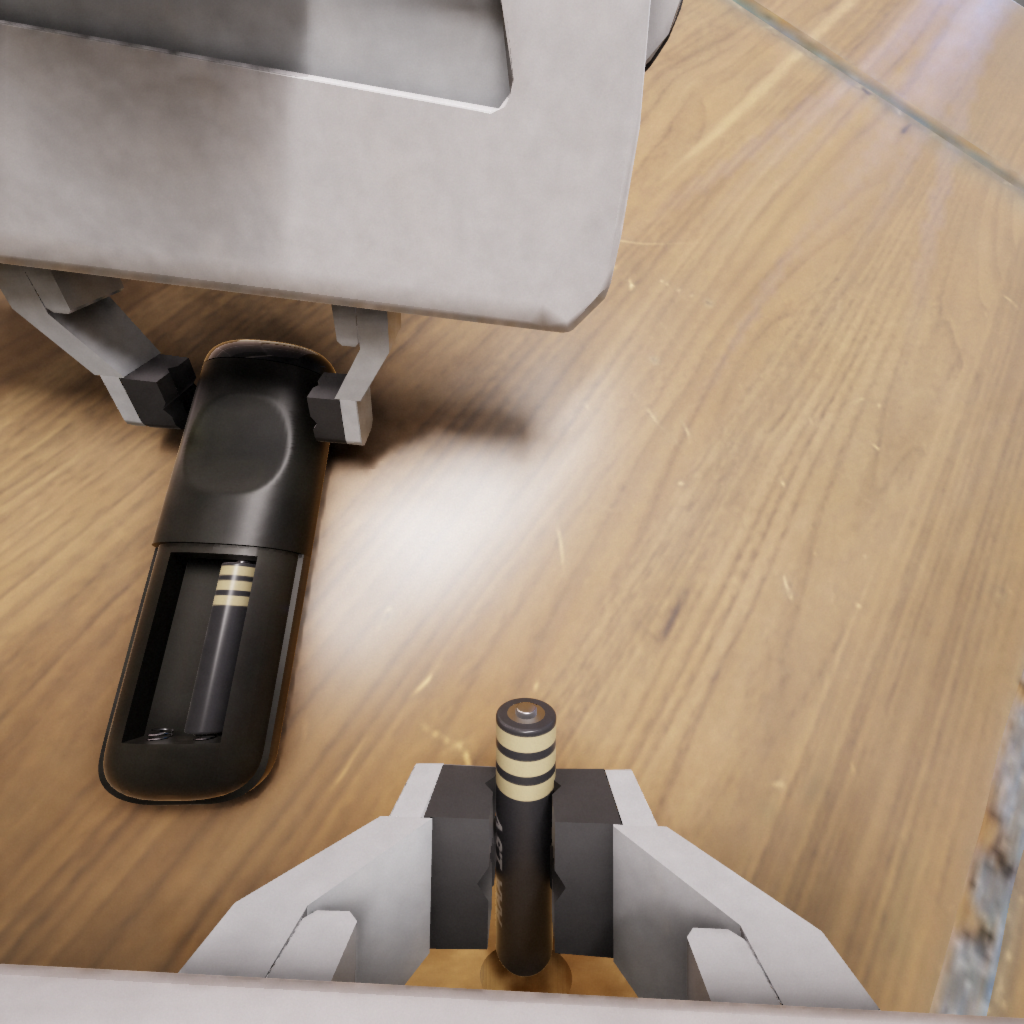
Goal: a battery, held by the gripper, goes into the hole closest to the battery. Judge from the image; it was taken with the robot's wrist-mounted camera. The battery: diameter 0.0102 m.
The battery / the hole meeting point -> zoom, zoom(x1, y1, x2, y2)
zoom(310, 604, 730, 1024)
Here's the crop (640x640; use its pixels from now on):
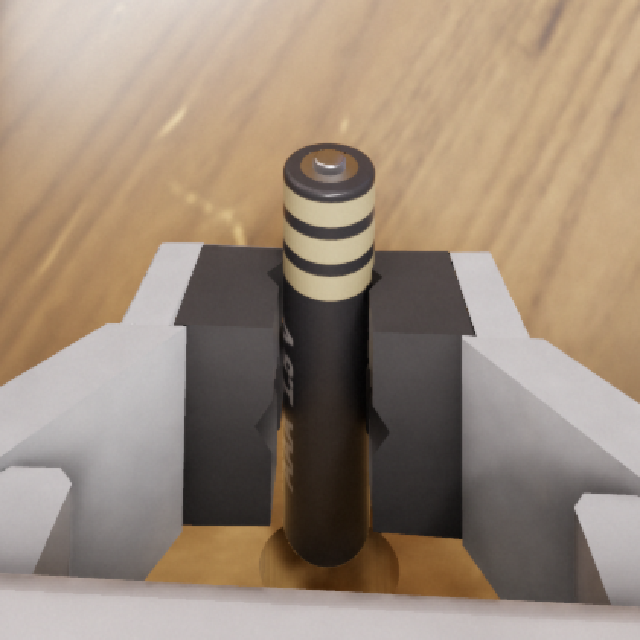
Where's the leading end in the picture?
[326, 519]
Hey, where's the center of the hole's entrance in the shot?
[329, 563]
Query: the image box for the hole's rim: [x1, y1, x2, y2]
[259, 515, 399, 621]
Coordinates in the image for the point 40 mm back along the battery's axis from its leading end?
[328, 195]
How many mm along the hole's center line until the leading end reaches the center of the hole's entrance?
3.9 mm
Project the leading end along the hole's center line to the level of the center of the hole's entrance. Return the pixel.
[325, 561]
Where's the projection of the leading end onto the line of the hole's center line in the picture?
[329, 520]
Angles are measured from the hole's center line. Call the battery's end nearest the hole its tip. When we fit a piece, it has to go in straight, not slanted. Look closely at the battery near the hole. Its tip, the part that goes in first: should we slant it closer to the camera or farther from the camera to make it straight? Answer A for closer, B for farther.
A
